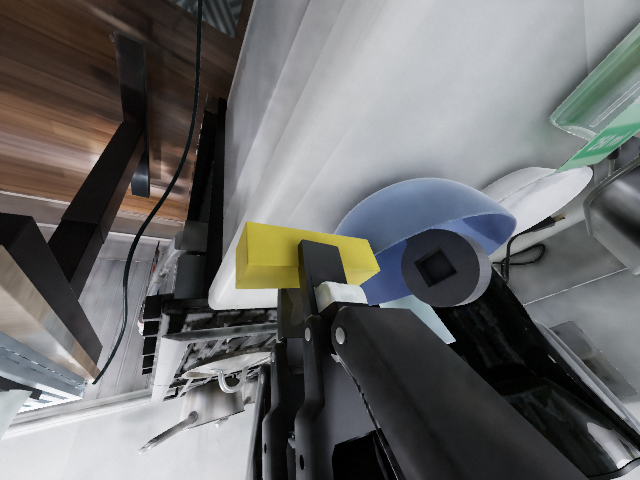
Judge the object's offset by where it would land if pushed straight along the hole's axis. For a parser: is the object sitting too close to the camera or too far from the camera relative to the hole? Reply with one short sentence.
It is too far from the camera.

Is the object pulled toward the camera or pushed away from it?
pushed
